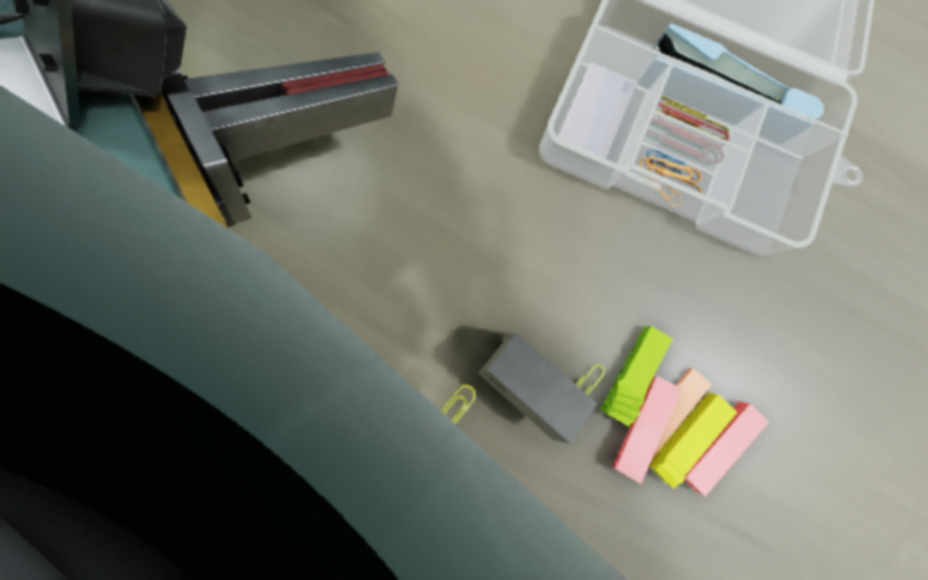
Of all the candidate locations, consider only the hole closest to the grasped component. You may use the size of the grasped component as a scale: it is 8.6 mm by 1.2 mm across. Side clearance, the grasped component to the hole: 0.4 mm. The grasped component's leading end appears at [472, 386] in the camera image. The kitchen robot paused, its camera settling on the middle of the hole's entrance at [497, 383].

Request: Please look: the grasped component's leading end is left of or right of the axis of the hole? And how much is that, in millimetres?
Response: 7.6 mm left

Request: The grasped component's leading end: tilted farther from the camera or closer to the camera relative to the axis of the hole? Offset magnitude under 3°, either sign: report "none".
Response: closer
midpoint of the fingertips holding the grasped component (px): [426, 440]
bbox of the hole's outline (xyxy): [489, 376, 505, 391]
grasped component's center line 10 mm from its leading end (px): [457, 405]
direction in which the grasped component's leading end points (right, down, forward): [0.65, -0.72, 0.23]
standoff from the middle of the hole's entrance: 8.4 mm
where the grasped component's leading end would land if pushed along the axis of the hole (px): [484, 371]
